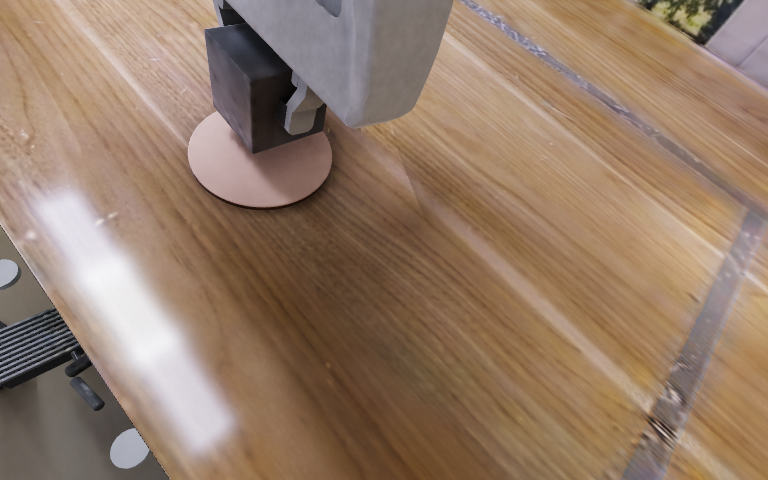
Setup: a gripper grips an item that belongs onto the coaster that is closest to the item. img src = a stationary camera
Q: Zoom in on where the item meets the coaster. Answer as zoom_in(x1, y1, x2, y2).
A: zoom_in(80, 0, 380, 300)
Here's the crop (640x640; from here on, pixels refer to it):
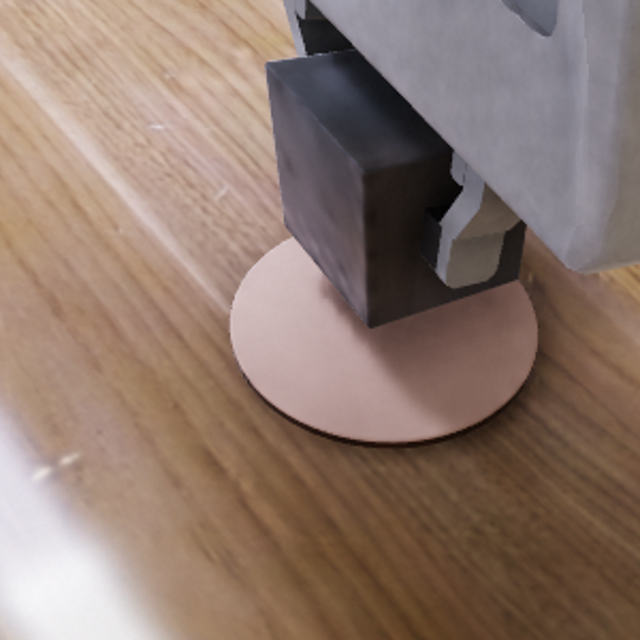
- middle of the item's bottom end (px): [404, 254]
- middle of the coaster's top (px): [390, 319]
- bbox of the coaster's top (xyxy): [228, 217, 539, 441]
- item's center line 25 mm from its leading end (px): [404, 187]
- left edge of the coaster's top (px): [227, 317]
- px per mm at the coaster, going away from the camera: 2.3
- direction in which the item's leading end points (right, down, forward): [-0.23, 0.57, 0.79]
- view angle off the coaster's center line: 43°
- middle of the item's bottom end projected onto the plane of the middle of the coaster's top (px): [405, 289]
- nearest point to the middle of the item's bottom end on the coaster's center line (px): [388, 284]

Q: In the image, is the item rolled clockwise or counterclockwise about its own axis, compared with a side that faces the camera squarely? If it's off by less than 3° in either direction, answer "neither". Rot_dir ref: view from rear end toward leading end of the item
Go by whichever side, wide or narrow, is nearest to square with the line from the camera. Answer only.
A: counterclockwise

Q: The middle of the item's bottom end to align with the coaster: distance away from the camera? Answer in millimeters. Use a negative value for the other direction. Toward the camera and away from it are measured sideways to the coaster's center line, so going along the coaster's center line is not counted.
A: -13.7

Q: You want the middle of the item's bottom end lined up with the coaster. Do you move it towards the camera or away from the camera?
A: towards

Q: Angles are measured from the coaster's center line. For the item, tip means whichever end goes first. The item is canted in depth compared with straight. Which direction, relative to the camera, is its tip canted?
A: Toward the camera

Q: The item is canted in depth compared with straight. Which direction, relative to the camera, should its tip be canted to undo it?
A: Away from the camera
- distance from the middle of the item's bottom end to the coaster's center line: 14.7 mm
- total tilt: 5°
